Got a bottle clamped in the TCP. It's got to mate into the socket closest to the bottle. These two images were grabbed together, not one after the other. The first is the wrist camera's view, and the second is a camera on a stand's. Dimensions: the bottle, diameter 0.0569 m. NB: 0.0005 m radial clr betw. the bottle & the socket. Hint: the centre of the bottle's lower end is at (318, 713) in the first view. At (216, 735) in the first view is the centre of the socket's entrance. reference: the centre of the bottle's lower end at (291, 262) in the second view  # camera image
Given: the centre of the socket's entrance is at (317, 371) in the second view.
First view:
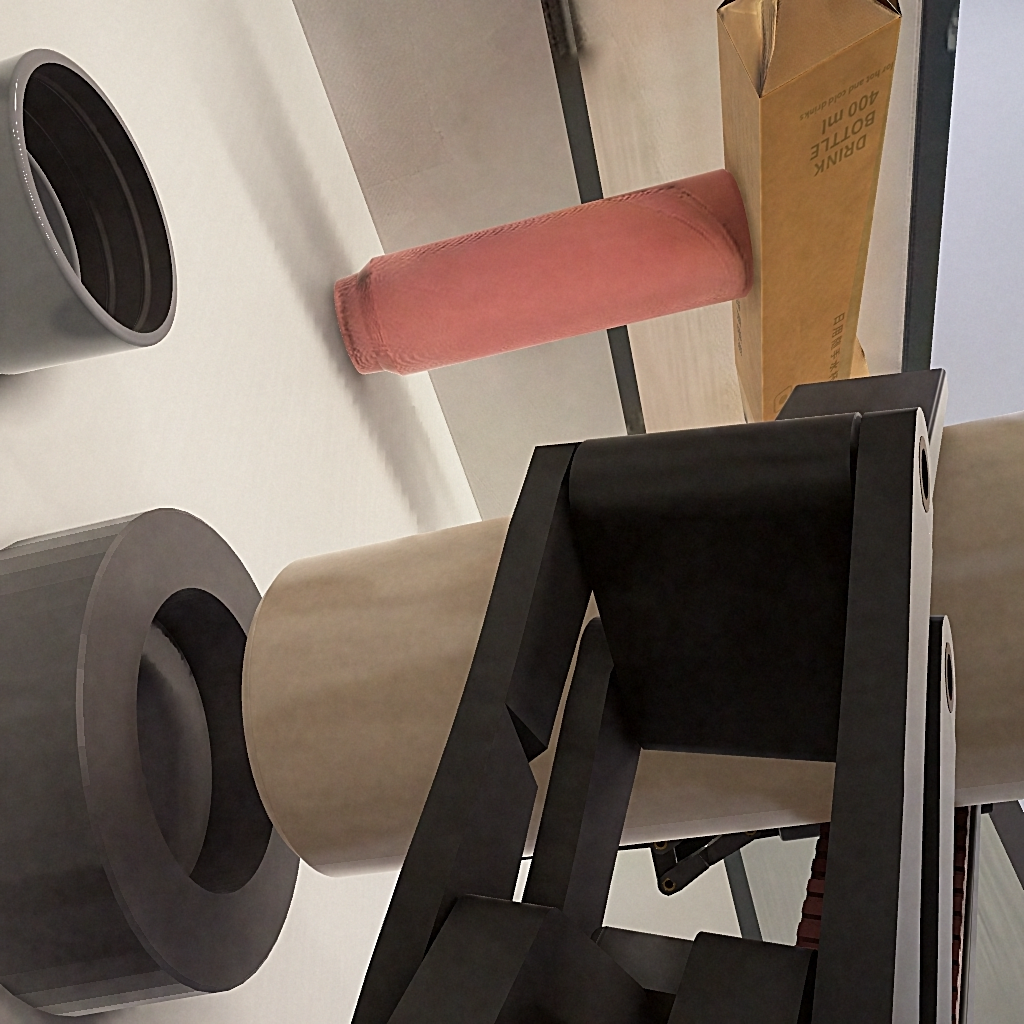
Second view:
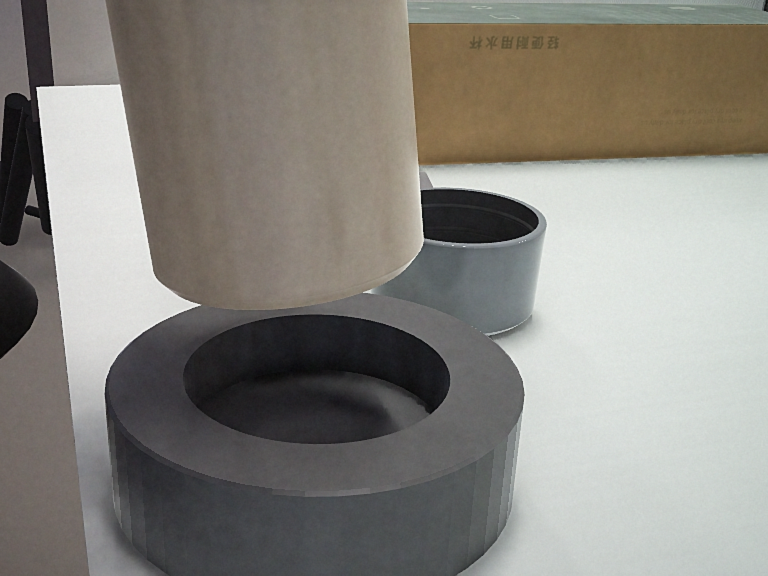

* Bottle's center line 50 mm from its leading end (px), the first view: (584, 671)
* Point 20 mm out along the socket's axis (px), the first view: (315, 715)
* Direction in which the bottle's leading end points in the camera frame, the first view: [-0.95, 0.19, 0.24]
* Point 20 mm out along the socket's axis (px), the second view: (319, 287)
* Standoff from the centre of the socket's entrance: 23.5 mm
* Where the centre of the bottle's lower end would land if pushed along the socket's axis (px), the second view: (290, 360)
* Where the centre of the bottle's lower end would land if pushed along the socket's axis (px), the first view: (198, 737)
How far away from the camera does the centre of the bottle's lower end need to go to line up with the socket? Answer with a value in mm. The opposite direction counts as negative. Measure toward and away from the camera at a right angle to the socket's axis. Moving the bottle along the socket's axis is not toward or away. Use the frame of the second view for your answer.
-4.9
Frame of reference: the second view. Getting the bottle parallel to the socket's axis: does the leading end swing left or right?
Left
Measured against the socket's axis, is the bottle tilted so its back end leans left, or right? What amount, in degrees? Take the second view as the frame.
Left, 7°
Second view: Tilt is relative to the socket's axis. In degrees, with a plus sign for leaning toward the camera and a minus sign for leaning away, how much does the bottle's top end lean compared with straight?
-3°
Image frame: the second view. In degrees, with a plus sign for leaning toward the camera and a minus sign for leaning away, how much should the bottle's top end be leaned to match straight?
+3°
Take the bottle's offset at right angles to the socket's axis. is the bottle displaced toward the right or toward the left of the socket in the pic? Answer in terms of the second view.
toward the left
